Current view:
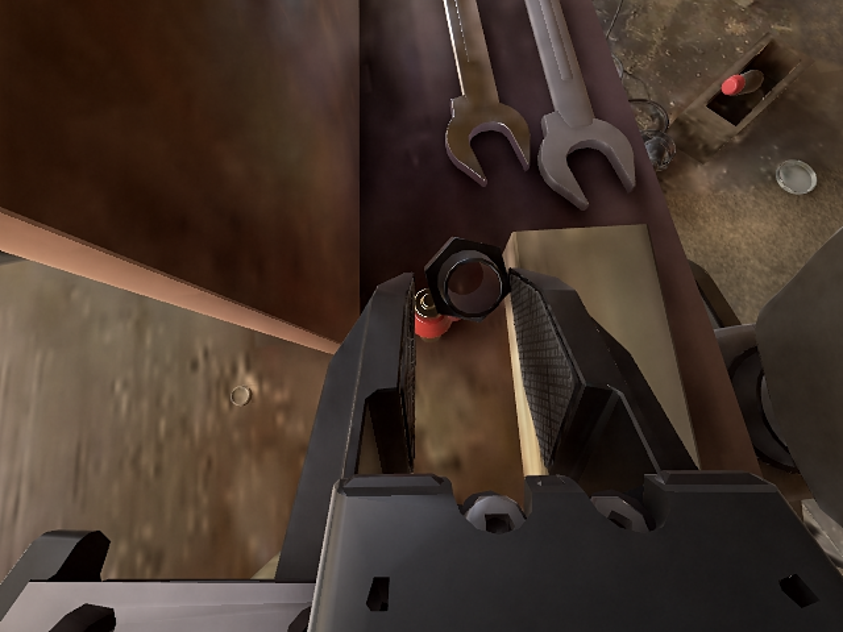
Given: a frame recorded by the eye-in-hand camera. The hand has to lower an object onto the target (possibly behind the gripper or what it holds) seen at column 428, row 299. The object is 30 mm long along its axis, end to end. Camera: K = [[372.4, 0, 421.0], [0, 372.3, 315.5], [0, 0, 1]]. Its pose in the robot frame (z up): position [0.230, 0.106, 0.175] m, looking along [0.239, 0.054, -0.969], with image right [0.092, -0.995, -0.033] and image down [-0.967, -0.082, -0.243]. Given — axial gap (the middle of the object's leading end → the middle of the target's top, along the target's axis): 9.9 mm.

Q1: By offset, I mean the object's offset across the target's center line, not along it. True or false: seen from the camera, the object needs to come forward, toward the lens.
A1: True
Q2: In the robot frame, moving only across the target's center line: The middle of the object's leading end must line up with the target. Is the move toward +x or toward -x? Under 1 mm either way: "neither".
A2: -x
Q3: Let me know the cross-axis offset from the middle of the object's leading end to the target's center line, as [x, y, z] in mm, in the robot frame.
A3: [-6.3, 10.5, 0.0]
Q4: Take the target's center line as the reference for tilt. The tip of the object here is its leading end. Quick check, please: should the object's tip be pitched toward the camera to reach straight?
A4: Yes
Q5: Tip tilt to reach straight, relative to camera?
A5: 27° toward the camera.
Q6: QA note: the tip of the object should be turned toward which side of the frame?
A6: Right
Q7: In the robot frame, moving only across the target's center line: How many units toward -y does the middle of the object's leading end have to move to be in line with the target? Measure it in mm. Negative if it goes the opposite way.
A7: -10.5
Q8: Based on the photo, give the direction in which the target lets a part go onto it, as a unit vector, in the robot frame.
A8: [0.00, 0.00, -1.00]
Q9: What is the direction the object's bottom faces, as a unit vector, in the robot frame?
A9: [0.45, 0.05, -0.89]
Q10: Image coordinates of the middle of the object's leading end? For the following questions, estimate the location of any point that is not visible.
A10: x=463, y=274
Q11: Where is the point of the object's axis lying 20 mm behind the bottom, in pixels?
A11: x=469, y=283
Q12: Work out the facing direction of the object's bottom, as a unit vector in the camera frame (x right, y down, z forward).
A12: [0.02, -0.22, 0.98]
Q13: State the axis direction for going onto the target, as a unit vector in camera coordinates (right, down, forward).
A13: [0.03, 0.24, 0.97]
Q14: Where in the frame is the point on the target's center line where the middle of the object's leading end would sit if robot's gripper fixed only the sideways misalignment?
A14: x=428, y=290
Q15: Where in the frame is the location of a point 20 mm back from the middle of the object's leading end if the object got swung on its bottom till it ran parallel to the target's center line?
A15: x=468, y=248
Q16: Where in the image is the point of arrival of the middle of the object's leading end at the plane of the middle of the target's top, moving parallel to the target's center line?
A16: x=460, y=284
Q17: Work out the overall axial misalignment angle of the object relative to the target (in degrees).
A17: 27
